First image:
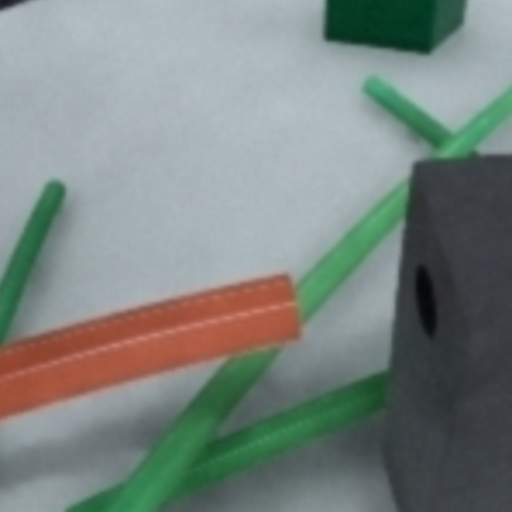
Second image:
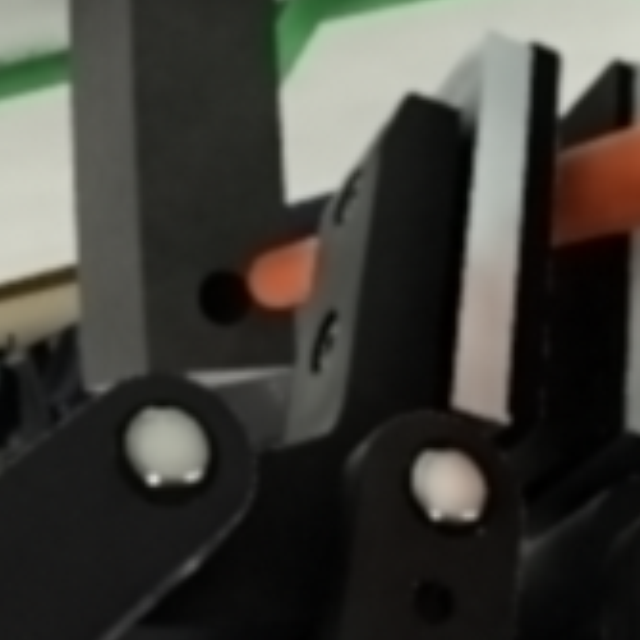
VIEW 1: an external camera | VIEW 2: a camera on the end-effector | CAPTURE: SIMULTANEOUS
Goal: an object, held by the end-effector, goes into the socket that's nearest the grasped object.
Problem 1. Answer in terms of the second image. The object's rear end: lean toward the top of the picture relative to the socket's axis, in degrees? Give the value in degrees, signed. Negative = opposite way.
-1
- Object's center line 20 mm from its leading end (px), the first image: (115, 350)
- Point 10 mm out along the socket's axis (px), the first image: (335, 315)
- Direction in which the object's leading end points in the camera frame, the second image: [-0.43, 0.10, 0.90]
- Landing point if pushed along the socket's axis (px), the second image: (243, 291)

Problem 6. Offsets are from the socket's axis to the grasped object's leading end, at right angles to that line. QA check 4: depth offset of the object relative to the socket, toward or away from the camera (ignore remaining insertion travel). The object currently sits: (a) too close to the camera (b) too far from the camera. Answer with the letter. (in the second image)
b
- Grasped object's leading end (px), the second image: (275, 279)
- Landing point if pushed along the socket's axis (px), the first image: (418, 285)
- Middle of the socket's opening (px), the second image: (225, 298)

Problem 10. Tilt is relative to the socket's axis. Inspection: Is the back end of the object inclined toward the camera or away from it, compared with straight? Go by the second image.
The back end is inclined 5° toward the camera.

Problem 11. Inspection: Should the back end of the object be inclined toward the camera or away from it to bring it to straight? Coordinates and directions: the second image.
The back end should be inclined 5° away from the camera.
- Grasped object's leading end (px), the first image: (292, 306)
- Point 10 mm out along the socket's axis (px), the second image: (246, 290)
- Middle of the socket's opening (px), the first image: (425, 301)
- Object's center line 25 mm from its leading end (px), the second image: (327, 265)
